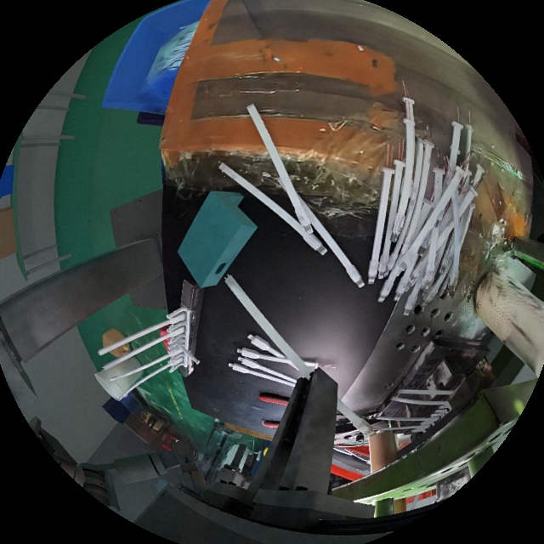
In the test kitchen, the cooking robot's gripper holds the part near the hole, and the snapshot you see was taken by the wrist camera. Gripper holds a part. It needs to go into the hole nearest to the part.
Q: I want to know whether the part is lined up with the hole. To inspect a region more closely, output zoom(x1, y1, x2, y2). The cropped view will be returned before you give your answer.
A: zoom(170, 230, 270, 330)
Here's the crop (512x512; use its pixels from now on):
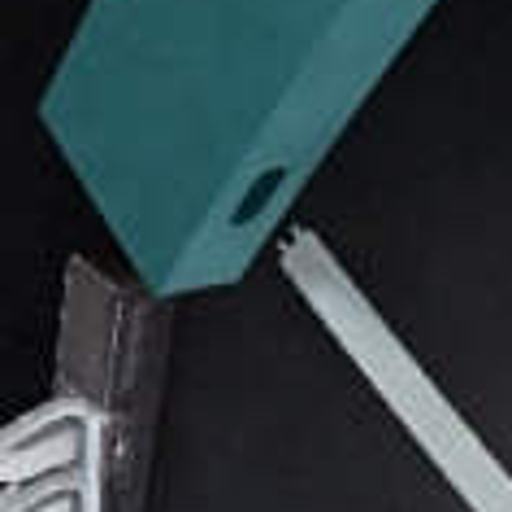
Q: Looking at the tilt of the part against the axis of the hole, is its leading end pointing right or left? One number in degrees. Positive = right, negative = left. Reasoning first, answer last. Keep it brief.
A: Leading end at (286,234)
30 mm back along its center line: (429,409)
If it were straight, that would be at (423,410)
The difference has a component of 5.3 px right
At about 7.93 px/mm, that's 5.3 / 7.93 = 0.7 mm
Its tail end leans asin(0.7 / 30) = 1° that way, so its leading end points left
So: -1
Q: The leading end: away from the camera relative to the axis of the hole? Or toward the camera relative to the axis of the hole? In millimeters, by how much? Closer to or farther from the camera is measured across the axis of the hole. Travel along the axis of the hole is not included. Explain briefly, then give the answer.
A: Leading end at (286,234), hole at (257,197)
Gap along the axis ≈ 6.0 mm
Pushed straight in, it lands at (262,202)
Its miss has a component of 7.2 px away from the camera
Scale that way ≈ 3.35 px/mm
Offset = 7.2 / 3.35 = 2.1 mm
So: away, 2.1 mm
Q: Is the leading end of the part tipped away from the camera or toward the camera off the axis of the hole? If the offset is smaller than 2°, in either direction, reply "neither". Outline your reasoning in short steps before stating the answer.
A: If it were straight, the part would be seen about 66° from end-on
It's seen about 71° from end-on
Its tail end leans 71 - 66 = 5° away from the camera, so its leading end points toward the camera
So: toward
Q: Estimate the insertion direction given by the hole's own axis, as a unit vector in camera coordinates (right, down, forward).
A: [-0.64, -0.71, 0.29]
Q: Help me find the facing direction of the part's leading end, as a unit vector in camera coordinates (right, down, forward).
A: [-0.66, -0.73, 0.20]
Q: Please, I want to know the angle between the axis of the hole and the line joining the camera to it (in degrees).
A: 63°
